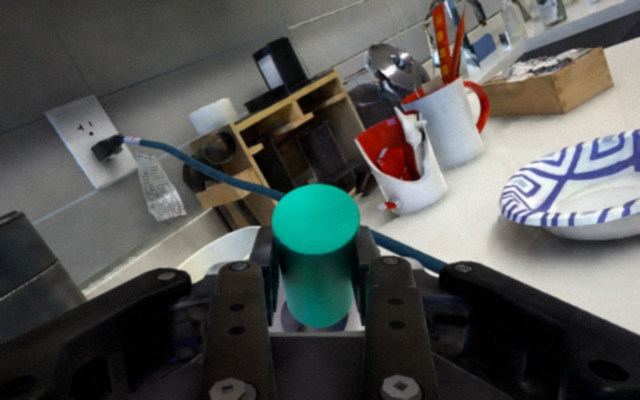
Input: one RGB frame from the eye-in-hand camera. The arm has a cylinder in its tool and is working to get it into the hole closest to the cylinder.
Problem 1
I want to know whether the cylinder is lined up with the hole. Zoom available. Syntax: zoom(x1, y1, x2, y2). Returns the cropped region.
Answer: zoom(200, 180, 420, 400)
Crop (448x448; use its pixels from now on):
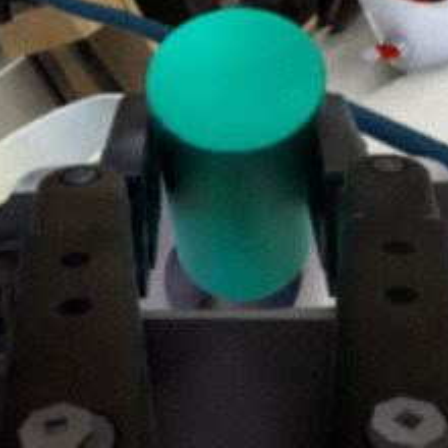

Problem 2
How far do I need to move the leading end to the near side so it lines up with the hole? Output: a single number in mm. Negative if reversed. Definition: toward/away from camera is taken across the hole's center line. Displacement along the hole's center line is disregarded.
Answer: 0.6

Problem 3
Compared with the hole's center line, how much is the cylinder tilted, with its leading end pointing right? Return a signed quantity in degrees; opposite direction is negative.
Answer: -6

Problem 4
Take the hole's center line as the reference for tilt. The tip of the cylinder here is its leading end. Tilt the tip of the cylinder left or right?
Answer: Right

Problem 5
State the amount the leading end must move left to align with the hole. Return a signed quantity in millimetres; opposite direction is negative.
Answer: 5.1

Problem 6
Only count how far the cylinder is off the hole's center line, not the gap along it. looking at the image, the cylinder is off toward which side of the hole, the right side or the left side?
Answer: the right side
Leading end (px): (243, 236)
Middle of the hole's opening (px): (232, 271)
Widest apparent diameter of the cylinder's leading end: 136 px
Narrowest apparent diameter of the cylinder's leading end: 124 px
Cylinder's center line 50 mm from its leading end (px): (234, 110)
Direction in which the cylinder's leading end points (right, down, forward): [0.03, 0.62, 0.78]
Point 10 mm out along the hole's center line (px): (226, 254)
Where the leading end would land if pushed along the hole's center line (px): (252, 261)
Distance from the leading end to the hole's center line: 5.2 mm
